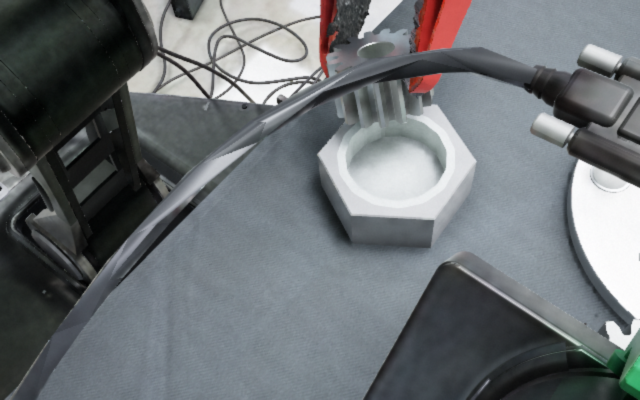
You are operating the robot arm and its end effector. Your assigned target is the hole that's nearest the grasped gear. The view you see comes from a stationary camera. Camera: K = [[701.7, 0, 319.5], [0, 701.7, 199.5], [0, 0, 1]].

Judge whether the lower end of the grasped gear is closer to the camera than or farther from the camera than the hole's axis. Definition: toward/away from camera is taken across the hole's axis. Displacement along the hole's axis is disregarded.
Farther
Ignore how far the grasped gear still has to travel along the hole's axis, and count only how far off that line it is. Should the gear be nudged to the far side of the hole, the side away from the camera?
No
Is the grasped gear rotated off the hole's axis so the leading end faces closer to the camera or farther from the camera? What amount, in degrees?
Closer, 23°
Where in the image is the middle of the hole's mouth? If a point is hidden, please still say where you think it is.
x=395, y=156
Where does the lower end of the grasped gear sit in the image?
x=384, y=103
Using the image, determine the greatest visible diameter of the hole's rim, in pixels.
101 px
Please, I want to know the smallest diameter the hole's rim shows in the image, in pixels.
83 px
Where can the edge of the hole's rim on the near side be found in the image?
x=395, y=200
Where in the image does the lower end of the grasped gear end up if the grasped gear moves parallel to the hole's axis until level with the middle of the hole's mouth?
x=384, y=119
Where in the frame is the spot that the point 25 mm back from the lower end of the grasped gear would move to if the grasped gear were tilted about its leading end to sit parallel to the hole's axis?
x=385, y=64
